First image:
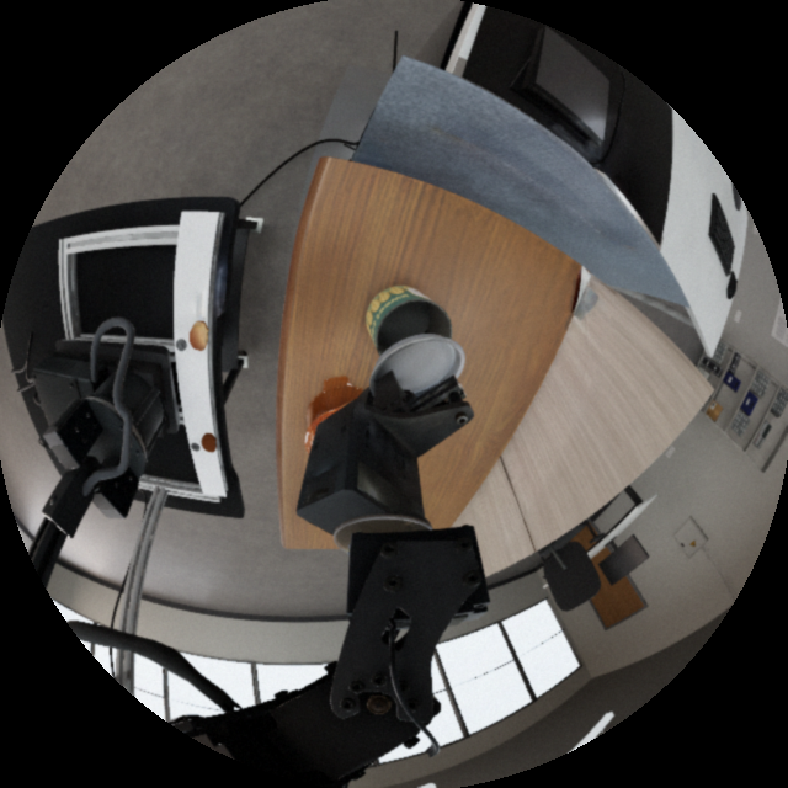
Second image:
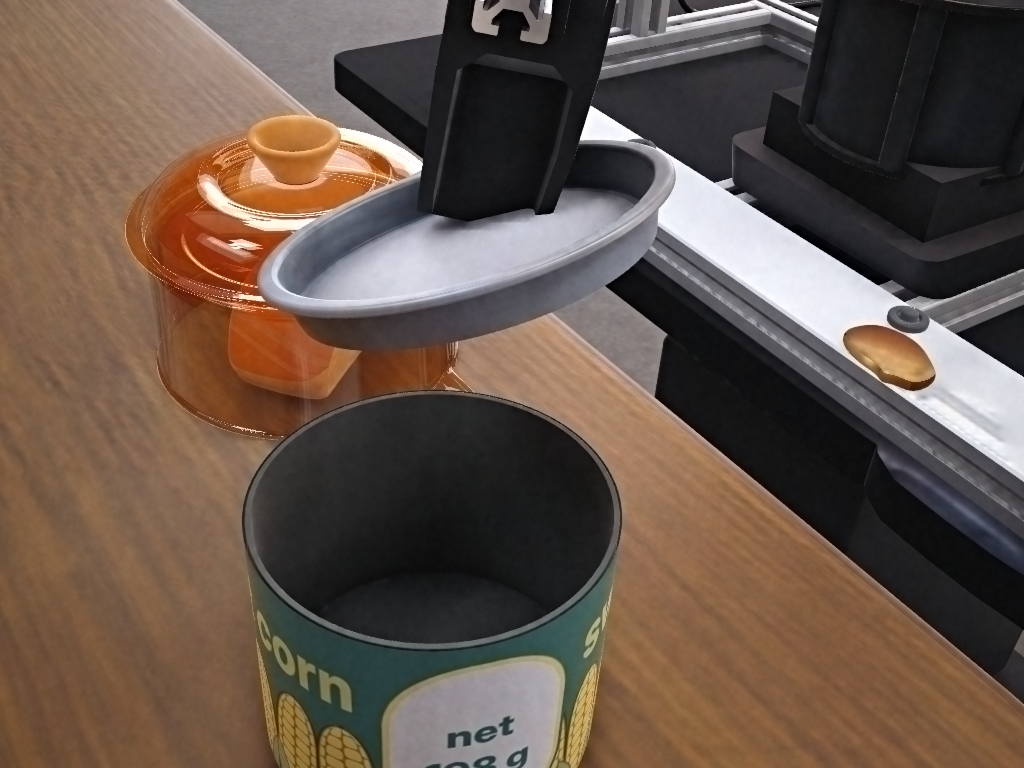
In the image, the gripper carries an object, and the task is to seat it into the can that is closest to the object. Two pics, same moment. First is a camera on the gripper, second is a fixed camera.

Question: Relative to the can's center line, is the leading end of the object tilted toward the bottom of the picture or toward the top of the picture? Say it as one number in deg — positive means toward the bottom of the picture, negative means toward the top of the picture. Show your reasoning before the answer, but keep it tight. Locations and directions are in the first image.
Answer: Leading end at x=415, y=366
10 mm back along its center line: x=420, y=377
If it were straight, that would be at x=419, y=373
The difference has a component of 4.6 px toward the bottom of the picture
At about 1.33 px/mm, that's 4.6 / 1.33 = 3.5 mm
Its tail end leans asin(3.5 / 10) = 20° that way, so its leading end points toward the top of the picture
Answer: -20
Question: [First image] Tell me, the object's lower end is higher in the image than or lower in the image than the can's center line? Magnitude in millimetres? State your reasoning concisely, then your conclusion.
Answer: Leading end at x=415, y=366, can at x=415, y=337
Gap along the axis ≈ 40.8 mm
Pushed straight in, it lands at x=399, y=343
Its miss has a component of 4.5 px toward the bottom of the picture
Scale that way ≈ 1.14 px/mm
Offset = 4.5 / 1.14 = 3.9 mm
Answer: 3.9 mm lower
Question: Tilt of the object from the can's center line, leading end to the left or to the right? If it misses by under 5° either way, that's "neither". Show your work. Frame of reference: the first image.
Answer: Leading end at x=415, y=366
10 mm back along its center line: x=420, y=377
If it were straight, that would be at x=419, y=373
The difference has a component of 0.9 px to the right
At about 1.47 px/mm, that's 0.9 / 1.47 = 0.6 mm
Its tail end leans asin(0.6 / 10) = 3° that way, so its leading end points to the left
Answer: neither
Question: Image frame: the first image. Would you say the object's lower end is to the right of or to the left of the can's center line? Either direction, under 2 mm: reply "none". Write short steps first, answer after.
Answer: Leading end at x=415, y=366, can at x=415, y=337
Gap along the axis ≈ 40.8 mm
Pushed straight in, it lands at x=399, y=343
Its miss has a component of 15.6 px to the left
Scale that way ≈ 1.2 px/mm
Offset = 15.6 / 1.2 = 13.0 mm
Answer: left
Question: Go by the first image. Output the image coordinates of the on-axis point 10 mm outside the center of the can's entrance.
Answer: x=419, y=342
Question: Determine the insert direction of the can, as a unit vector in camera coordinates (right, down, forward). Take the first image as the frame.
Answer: [-0.24, -0.54, 0.81]
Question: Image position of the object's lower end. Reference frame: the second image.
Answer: x=476, y=264
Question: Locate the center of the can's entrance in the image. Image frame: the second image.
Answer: x=434, y=504
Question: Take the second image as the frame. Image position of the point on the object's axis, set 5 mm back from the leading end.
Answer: x=468, y=235
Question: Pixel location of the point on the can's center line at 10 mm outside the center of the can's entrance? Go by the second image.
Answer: x=435, y=460
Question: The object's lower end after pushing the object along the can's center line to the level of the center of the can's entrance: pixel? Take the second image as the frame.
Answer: x=468, y=458
